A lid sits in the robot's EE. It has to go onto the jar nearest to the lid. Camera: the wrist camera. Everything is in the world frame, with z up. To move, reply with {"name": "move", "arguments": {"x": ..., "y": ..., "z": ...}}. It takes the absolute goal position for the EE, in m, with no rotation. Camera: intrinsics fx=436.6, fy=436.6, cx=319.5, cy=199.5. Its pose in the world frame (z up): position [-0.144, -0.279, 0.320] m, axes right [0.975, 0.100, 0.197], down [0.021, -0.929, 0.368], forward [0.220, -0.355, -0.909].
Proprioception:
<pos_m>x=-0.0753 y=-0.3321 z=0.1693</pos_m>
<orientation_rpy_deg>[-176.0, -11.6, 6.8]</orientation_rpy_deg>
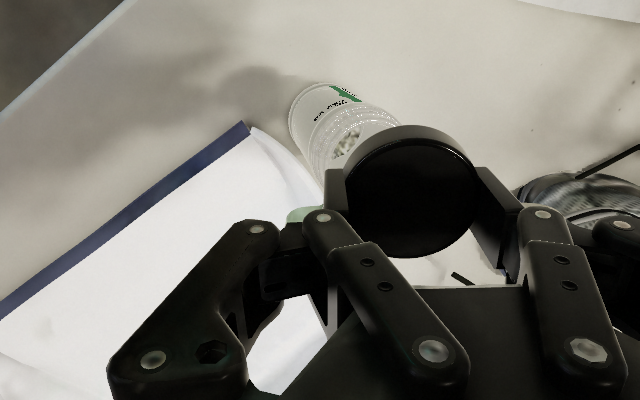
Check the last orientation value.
[-176.0, -11.6, 6.8]
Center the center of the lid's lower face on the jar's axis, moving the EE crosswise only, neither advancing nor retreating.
{"name": "move", "arguments": {"x": -0.0787, "y": -0.3337, "z": 0.1693}}
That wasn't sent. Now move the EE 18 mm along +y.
{"name": "move", "arguments": {"x": -0.0753, "y": -0.3141, "z": 0.1693}}
